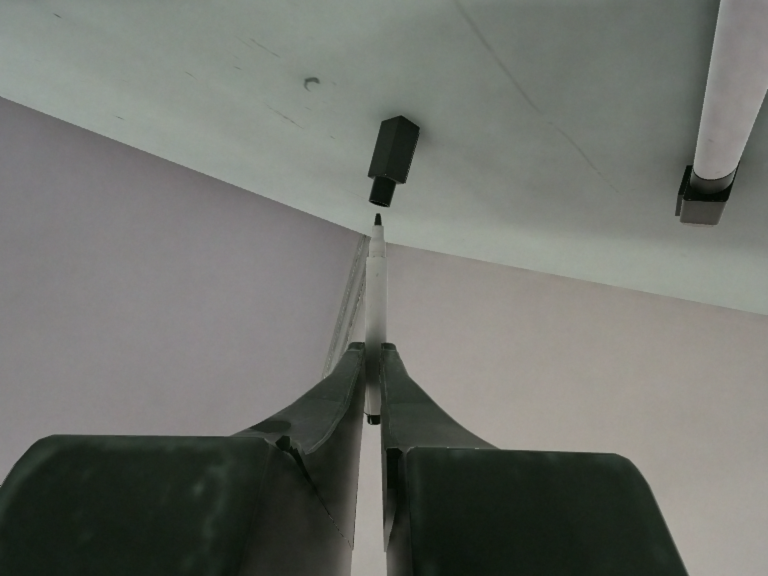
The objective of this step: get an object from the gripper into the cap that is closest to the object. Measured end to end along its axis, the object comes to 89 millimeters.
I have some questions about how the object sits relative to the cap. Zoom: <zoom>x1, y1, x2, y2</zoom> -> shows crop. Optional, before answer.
<zoom>320, 180, 420, 280</zoom>
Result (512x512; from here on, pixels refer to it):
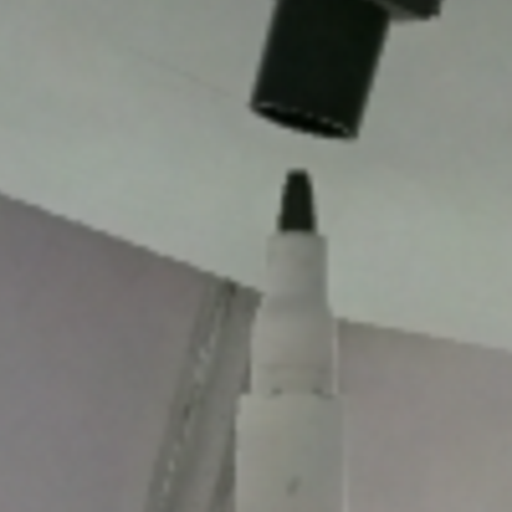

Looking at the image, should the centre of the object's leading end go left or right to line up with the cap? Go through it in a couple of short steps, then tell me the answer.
Leading end at [298, 170], cap at [302, 122]
Gap along the axis ≈ 3.4 mm
Pushed straight in, it lands at [308, 130]
Its miss has a component of 7.9 px right
Scale that way ≈ 12.47 px/mm
Offset = 7.9 / 12.47 = 0.6 mm
Final answer: Left

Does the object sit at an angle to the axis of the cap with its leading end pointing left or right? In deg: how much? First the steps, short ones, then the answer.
Leading end at [298, 170]
20 mm back along its center line: [293, 417]
If it were straight, that would be at [234, 409]
The difference has a component of 59.6 px right
At about 12.24 px/mm, that's 59.6 / 12.24 = 4.9 mm
Its rear end leans asin(4.9 / 20) = 14° that way, so its leading end points left
Final answer: Left, 14 degrees

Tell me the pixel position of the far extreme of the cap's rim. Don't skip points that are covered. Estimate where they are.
[300, 131]

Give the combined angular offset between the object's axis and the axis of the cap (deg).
14 degrees
